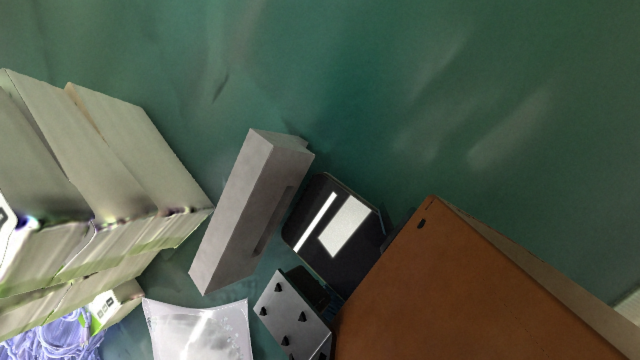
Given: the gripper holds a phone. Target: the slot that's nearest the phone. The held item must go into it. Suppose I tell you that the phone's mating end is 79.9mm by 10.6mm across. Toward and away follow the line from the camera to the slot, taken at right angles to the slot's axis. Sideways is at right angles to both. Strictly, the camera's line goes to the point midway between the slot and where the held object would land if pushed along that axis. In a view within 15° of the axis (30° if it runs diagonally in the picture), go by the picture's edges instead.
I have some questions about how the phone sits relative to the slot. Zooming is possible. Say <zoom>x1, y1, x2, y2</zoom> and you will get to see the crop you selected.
<zoom>230, 120, 430, 320</zoom>
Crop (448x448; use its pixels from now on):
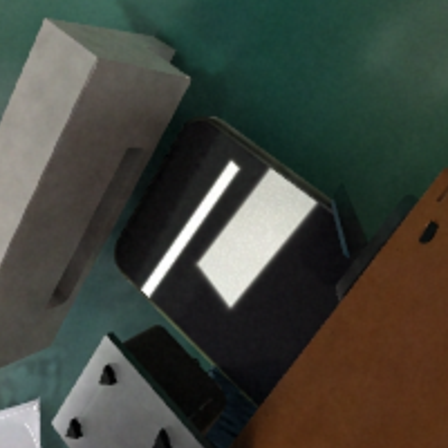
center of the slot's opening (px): (94, 231)
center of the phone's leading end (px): (153, 184)
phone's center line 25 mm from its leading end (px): (196, 221)
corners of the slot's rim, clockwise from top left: (127, 147), (147, 147), (66, 302), (44, 310)
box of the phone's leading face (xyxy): [113, 117, 195, 247]
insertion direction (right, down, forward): [-0.71, -0.53, 0.45]
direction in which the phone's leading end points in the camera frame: [-0.73, -0.56, 0.40]
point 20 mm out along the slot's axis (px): (126, 263)
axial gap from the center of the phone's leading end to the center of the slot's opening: 3 mm
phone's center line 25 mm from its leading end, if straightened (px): (195, 220)
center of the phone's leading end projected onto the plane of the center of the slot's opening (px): (149, 180)
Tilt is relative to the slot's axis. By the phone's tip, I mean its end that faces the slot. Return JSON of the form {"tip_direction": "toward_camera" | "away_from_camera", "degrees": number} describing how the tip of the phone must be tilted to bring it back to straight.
{"tip_direction": "away_from_camera", "degrees": 3.6}
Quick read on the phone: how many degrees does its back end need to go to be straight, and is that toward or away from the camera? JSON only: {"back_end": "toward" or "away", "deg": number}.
{"back_end": "toward", "deg": 3.6}
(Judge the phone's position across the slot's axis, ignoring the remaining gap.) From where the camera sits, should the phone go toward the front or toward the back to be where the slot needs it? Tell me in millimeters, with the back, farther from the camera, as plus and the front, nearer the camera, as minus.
-5 mm
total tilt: 3.6 degrees
